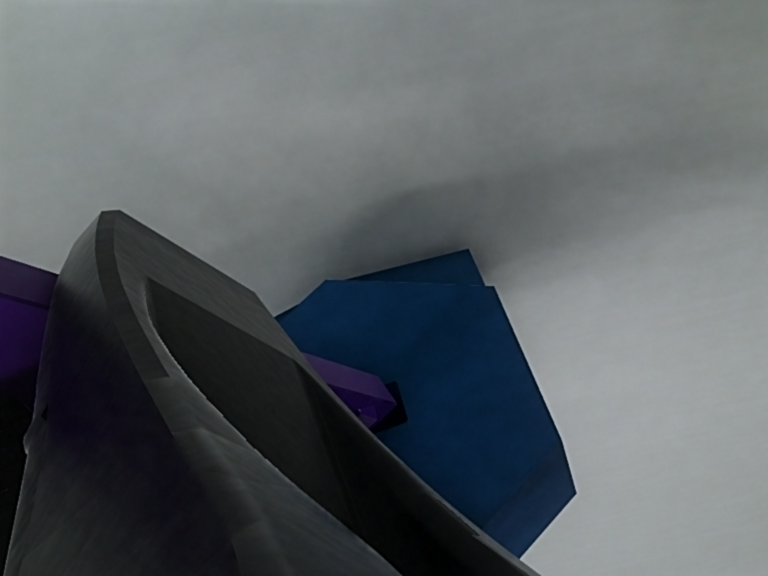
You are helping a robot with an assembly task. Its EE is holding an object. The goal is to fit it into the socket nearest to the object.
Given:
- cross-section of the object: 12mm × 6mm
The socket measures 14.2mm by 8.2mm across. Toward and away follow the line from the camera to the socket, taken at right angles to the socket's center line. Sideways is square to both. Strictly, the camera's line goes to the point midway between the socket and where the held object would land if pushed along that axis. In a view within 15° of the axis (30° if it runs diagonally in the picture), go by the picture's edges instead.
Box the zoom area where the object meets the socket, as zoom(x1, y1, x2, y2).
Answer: zoom(280, 340, 460, 520)
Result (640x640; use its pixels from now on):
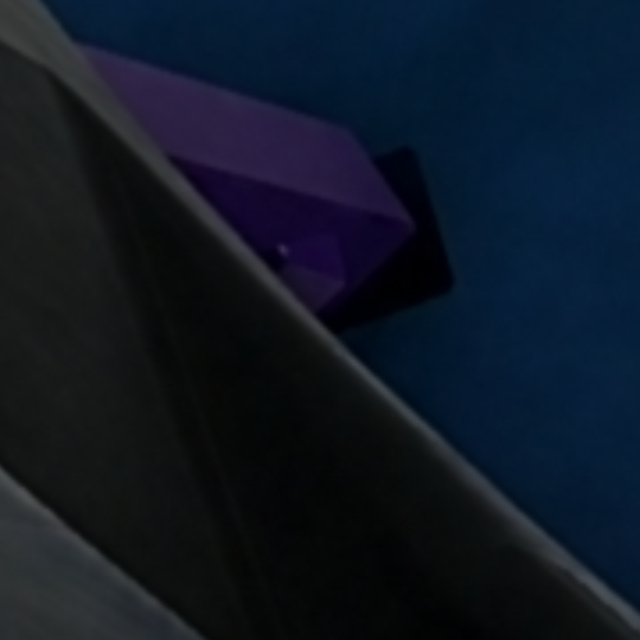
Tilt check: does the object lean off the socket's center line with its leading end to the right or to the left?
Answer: right
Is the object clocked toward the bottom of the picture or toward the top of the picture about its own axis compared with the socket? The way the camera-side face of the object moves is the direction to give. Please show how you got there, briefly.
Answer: Across its leading end, its midline runs from x=192, y=362 to x=384, y=177
Matched to the socket, that would run from x=178, y=333 to x=400, y=205
So it's rolled about 14° toward the top of the picture
Answer: up
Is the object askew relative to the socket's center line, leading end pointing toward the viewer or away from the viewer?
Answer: away
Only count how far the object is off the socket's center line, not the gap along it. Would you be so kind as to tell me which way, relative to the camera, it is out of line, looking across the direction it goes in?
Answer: Toward the camera
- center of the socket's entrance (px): x=284, y=270
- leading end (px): x=287, y=270
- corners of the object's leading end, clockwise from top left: x=158, y=309, x=348, y=125, x=422, y=230, x=227, y=416
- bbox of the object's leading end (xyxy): [158, 125, 422, 416]
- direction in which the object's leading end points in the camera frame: [0.50, 0.25, 0.83]
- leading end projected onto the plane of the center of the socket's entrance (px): x=313, y=312
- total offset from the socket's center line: 2.7 mm
